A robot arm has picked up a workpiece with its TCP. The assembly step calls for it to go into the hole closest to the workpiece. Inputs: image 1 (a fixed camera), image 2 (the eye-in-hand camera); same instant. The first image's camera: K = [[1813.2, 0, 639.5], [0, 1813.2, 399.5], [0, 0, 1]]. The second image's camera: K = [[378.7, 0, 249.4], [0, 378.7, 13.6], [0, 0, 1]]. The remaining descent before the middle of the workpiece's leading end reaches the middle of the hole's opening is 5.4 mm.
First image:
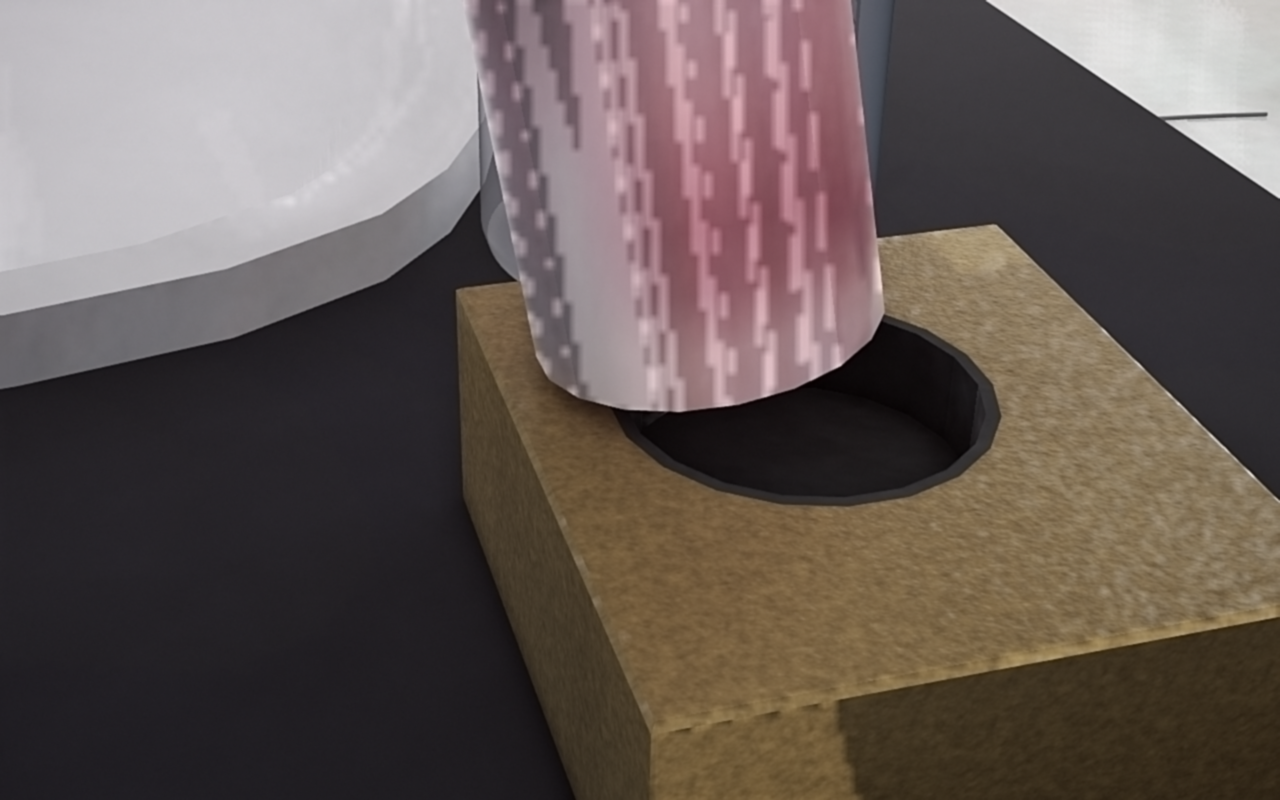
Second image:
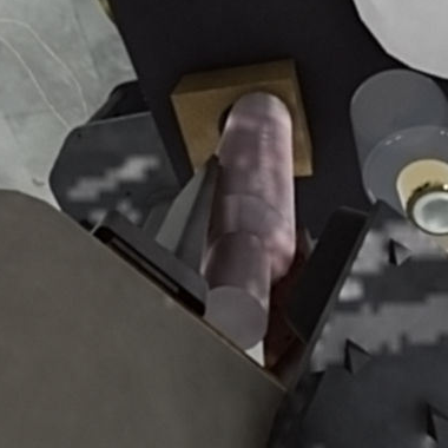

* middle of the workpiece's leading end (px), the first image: (708, 321)
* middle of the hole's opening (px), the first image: (803, 393)
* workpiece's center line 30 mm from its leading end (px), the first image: (670, 77)
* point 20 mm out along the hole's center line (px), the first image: (816, 237)
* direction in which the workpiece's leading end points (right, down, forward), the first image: [0.16, 0.86, 0.48]
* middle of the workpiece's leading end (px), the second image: (259, 121)
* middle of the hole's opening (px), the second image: (249, 129)
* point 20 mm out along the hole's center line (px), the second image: (245, 147)
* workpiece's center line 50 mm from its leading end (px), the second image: (253, 159)
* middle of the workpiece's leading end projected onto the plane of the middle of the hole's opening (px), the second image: (260, 117)
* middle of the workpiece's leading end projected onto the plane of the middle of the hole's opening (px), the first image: (706, 361)

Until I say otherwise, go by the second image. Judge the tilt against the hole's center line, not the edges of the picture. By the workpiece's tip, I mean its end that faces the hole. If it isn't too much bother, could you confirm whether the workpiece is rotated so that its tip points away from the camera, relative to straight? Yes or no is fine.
Yes

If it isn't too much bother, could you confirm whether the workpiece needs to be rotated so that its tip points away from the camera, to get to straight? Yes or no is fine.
No

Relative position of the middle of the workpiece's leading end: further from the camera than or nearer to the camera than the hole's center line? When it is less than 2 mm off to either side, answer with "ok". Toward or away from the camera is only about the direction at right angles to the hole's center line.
nearer

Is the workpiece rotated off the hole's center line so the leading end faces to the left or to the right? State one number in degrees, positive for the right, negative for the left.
-1

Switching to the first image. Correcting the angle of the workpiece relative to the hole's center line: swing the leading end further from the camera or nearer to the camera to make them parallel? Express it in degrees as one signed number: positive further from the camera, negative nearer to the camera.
+2

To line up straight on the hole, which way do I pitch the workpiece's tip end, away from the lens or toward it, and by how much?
Away from the lens, 2°
